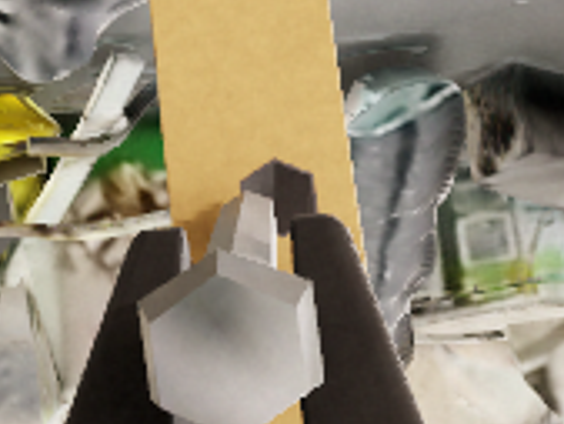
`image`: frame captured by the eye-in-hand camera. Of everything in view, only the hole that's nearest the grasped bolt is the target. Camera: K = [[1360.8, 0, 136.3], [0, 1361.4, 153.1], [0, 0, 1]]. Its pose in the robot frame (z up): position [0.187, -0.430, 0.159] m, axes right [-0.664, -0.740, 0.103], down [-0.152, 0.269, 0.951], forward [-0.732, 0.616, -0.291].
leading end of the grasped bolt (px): (248, 217)
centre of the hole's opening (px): (278, 197)
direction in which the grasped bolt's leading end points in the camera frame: [0.10, -0.07, 0.99]

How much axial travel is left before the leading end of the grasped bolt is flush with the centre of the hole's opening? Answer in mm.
Can't tell exactly when looking along the axis: probably 0 to 12 mm. A side view would settle it.
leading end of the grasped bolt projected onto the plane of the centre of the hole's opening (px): (249, 221)
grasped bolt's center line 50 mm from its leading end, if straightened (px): (232, 13)

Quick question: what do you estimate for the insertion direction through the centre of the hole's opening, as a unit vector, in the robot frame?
[-0.81, 0.59, 0.00]

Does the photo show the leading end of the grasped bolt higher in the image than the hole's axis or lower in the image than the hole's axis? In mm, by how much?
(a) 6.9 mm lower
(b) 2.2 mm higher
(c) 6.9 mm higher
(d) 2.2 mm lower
d

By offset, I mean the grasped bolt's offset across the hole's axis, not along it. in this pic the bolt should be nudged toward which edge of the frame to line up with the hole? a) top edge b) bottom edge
a

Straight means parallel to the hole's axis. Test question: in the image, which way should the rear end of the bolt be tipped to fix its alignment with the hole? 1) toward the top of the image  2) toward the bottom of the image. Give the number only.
1

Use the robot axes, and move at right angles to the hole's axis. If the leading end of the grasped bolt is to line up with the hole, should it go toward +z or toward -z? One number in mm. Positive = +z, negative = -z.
-1.9

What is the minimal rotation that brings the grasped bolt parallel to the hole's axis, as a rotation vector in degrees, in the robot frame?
[12, 16, -2]
